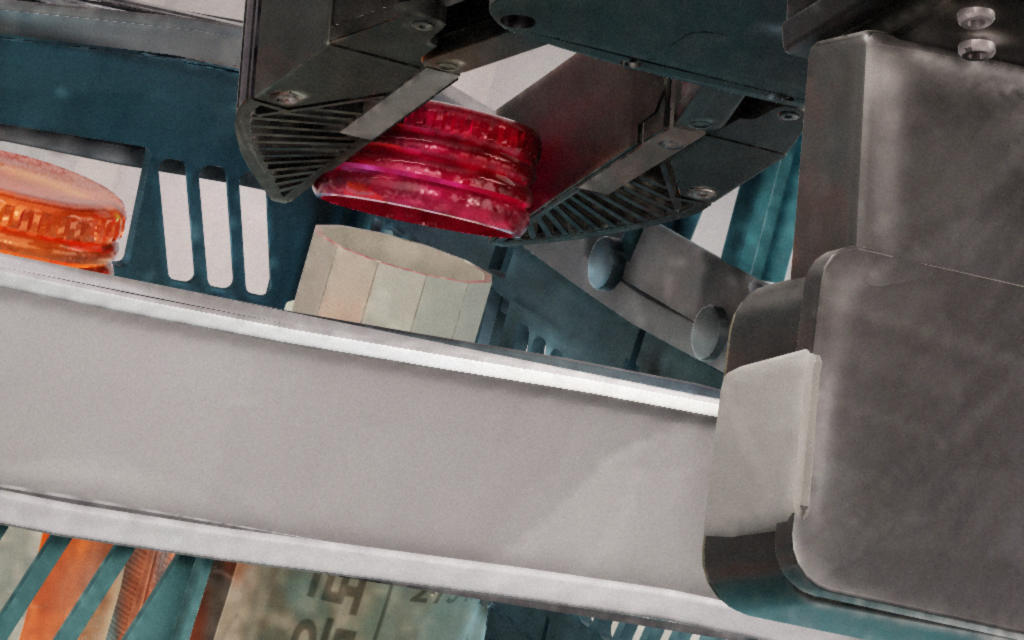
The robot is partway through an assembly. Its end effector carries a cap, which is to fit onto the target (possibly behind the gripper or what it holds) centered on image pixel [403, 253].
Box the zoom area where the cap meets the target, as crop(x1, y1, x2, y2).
crop(160, 0, 500, 340)
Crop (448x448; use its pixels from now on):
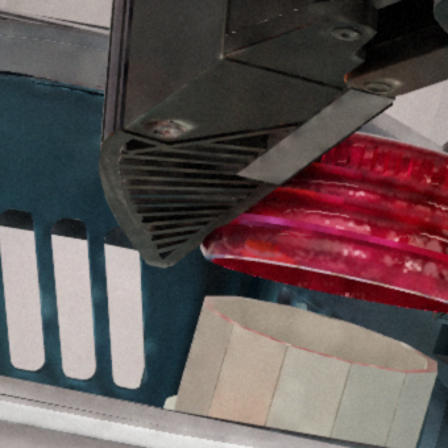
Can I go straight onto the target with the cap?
Not yet. Tilt the cap's tail end 4° right and 12° toward the camera, pivoting on its lower end. Then guide it straight on.
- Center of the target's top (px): (321, 333)
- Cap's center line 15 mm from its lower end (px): (361, 177)
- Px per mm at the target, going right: 7.5
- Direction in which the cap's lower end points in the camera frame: [-0.20, 0.98, -0.04]
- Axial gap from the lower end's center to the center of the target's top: 6.6 mm
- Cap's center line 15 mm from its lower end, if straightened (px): (369, 180)
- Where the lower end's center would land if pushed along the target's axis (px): (325, 334)
